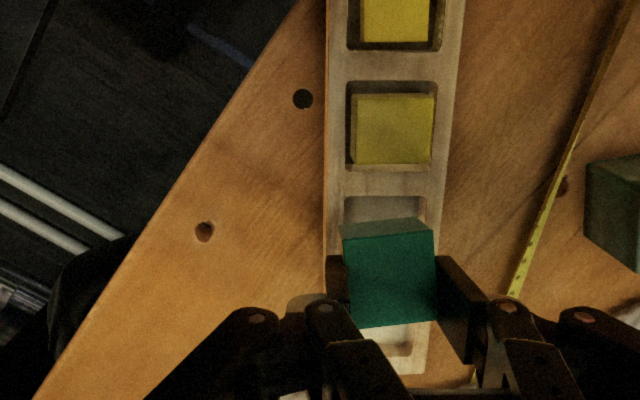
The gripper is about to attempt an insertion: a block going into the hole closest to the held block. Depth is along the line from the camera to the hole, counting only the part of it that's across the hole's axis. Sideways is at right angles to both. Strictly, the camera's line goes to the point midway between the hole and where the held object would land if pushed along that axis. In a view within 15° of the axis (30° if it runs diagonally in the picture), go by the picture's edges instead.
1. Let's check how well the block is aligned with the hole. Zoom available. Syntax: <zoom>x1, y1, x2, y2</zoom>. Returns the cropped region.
<zoom>260, 130, 460, 330</zoom>
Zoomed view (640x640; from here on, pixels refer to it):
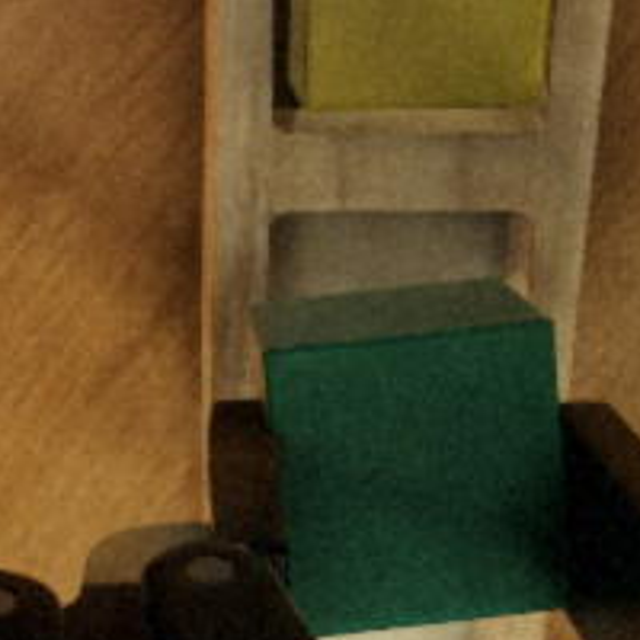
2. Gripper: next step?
Swing the block's rear end 4° left and 10° to the far side, pivoting on its leading end. Twist it 6° clockwise, as seen from its rear end. Move the block 5.2 mm right and 4.4 mm to the far side. Then push it straight in.
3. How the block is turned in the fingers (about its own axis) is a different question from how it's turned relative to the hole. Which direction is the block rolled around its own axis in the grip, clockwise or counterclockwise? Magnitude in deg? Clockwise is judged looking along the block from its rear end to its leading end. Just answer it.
Counterclockwise, 7°
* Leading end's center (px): [383, 418]
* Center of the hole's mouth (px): [394, 338]
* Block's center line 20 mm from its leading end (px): [414, 473]
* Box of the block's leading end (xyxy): [244, 273, 517, 559]
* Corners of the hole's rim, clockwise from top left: [268, 211], [536, 210], [512, 455], [260, 458]
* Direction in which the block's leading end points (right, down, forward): [-0.04, -0.17, 0.98]
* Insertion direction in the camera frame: [-0.04, -0.35, 0.94]
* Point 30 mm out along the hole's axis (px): [435, 439]
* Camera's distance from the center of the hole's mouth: 20.9 cm
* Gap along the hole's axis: 28.3 mm
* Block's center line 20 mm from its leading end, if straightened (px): [412, 503]
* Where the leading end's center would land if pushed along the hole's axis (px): [351, 324]
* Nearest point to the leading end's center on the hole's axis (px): [433, 433]
